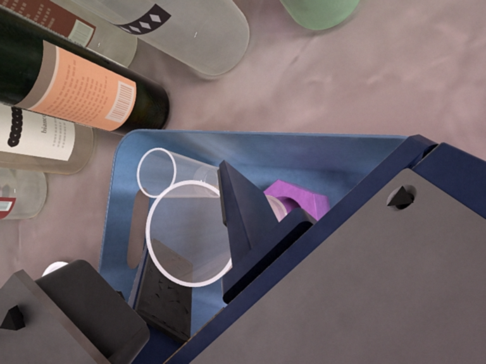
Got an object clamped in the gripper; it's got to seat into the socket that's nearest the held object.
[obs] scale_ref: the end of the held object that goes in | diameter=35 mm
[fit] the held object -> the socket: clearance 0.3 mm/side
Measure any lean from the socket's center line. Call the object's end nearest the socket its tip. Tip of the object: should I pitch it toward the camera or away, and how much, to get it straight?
Toward, 7°

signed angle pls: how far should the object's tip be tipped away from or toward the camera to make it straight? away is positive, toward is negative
-7°

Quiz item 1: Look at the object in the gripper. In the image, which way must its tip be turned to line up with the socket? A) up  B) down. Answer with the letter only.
B
